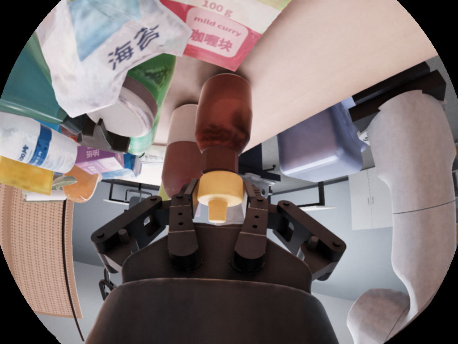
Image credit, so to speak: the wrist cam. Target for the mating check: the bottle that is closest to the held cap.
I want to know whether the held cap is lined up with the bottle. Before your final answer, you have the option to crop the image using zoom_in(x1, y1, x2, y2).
zoom_in(160, 150, 260, 250)
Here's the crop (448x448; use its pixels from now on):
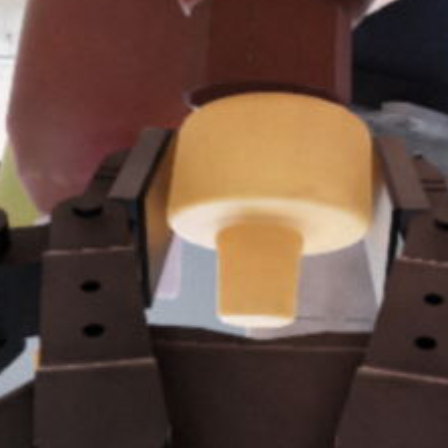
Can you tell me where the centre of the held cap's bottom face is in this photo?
(275, 134)
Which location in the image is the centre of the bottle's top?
(265, 104)
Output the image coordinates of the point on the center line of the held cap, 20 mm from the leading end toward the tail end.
(272, 225)
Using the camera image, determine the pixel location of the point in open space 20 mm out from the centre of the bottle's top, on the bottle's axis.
(261, 199)
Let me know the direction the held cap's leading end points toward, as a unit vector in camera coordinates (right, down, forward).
[0.01, -0.89, 0.46]
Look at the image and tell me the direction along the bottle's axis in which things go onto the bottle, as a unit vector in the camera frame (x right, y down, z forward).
[0.03, -0.96, 0.27]
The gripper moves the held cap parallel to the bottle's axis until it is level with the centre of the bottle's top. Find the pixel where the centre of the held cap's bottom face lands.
(276, 107)
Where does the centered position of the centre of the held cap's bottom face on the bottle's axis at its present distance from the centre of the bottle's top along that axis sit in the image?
(264, 131)
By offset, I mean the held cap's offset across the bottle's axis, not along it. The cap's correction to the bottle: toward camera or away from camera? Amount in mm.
Toward camera, 3 mm.
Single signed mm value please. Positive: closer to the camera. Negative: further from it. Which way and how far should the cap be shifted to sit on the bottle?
3
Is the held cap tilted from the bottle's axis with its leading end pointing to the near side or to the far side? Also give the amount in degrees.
11.8° to the far side
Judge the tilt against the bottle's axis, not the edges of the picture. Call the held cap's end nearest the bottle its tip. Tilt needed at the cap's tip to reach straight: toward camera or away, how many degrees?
Toward, 11.8°
